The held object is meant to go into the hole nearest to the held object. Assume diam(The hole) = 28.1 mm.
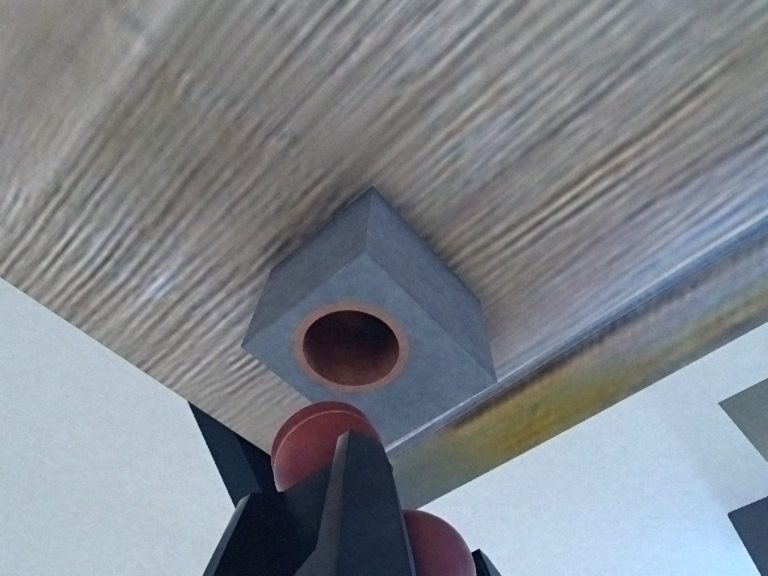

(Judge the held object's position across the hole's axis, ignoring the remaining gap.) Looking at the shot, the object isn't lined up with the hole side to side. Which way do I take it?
Right
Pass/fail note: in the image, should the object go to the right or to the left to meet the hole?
To the right
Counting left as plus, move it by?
-3.5 mm
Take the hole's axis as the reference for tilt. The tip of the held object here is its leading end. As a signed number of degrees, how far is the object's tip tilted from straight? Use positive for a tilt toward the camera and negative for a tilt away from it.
-21°
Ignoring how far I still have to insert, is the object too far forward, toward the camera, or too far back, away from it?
It's too far back.
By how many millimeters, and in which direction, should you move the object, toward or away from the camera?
1.0 mm toward the camera
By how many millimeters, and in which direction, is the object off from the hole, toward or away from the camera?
1.0 mm away from the camera
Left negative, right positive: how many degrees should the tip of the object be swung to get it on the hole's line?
18°
